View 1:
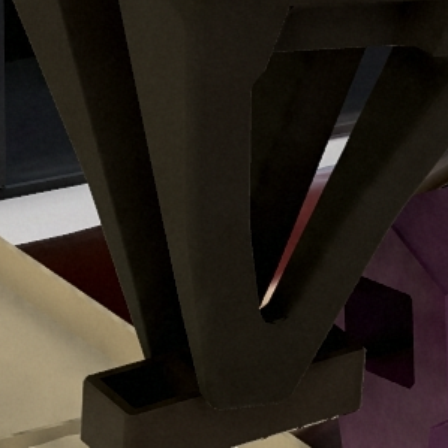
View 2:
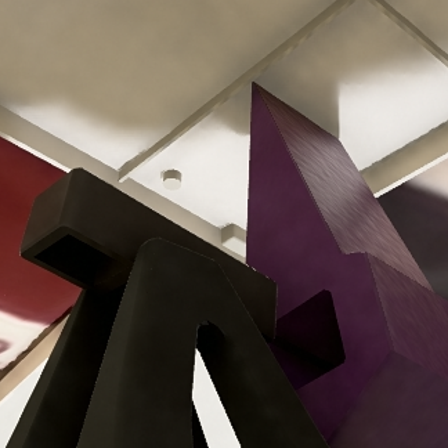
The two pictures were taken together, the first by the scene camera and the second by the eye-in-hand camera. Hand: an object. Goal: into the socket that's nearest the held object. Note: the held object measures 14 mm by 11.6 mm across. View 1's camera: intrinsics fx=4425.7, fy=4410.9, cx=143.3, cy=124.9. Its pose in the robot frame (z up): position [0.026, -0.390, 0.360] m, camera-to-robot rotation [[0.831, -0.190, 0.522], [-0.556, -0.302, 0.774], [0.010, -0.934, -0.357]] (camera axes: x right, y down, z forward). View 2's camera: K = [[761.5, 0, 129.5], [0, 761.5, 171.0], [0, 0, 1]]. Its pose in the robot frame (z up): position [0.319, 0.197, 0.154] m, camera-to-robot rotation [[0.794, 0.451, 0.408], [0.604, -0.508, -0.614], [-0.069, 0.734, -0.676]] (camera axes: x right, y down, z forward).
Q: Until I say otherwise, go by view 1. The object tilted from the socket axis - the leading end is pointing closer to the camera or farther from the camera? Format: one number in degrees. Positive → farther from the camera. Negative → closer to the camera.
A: -1

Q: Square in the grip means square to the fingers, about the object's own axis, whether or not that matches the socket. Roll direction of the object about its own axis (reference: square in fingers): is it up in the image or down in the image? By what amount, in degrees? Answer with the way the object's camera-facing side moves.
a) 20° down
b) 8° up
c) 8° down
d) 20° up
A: c

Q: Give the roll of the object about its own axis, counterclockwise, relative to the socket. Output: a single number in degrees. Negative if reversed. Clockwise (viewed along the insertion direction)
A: -12

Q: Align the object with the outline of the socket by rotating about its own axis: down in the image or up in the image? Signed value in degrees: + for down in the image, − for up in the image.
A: -12

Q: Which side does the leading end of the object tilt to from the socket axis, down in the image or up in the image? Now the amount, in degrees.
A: up, 1°

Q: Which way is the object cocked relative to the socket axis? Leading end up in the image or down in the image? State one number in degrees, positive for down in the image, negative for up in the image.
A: -1

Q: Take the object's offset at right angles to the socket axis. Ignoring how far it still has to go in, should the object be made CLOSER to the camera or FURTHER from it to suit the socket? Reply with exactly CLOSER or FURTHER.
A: FURTHER

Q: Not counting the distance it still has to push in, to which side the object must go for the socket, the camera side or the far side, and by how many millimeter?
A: To the far side, 1.2 mm.

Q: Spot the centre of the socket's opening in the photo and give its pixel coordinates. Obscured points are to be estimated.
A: (378, 329)

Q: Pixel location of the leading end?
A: (341, 360)

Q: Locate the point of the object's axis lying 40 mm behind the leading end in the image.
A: (124, 423)

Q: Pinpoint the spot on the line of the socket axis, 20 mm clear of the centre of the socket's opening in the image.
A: (274, 357)

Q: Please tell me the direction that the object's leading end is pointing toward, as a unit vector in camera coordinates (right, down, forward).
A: [0.84, -0.21, 0.50]

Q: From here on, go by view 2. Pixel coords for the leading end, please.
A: (251, 321)

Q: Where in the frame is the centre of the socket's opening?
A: (299, 345)

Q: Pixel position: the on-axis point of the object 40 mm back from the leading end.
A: (67, 219)

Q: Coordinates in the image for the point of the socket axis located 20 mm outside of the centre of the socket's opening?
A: (215, 302)

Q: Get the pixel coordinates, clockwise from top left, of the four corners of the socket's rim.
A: (258, 332), (329, 285), (346, 361), (268, 406)

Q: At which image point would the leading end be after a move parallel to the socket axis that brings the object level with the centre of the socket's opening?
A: (287, 339)

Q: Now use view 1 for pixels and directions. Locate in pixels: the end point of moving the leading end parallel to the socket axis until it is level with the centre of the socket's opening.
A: (388, 348)
